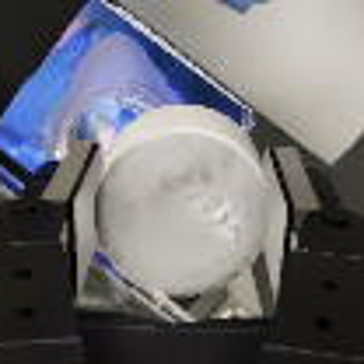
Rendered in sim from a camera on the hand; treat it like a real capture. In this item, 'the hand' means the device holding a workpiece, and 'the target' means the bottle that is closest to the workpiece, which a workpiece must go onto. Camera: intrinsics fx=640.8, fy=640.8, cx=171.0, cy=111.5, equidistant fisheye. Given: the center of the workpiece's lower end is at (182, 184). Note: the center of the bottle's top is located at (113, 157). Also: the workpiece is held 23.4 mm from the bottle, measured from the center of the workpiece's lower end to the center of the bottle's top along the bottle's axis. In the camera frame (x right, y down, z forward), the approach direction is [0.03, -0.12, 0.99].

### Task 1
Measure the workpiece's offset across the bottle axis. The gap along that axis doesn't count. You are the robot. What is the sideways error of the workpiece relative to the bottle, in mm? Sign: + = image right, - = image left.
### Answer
+20 mm
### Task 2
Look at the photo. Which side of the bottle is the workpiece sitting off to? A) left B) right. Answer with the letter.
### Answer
B
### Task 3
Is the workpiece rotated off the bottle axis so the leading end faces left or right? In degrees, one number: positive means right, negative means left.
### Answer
-0.4
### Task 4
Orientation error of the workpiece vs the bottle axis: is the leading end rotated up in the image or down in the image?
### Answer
up
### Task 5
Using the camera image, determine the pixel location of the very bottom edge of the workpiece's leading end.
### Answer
(182, 258)
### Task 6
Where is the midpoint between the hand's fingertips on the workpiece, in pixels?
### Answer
(182, 191)
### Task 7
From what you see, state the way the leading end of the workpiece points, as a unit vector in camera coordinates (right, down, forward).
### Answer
[0.02, -0.20, 0.98]
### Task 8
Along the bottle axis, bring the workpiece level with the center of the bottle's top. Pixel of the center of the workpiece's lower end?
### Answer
(183, 165)
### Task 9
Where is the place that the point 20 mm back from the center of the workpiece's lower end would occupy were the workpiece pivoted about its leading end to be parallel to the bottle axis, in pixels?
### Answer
(181, 205)
